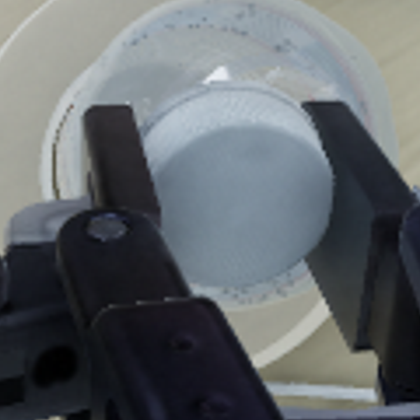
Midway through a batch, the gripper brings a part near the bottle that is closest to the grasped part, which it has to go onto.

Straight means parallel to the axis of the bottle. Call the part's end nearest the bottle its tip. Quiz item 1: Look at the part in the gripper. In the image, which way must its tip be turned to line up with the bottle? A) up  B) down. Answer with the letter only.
B
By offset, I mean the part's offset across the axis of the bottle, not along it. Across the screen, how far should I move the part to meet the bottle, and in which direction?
12.0 mm to the right
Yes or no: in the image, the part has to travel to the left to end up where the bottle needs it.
No
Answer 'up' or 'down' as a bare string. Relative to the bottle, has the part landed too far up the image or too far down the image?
down
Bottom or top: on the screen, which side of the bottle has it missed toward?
bottom
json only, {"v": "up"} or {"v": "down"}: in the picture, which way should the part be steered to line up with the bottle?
{"v": "up"}
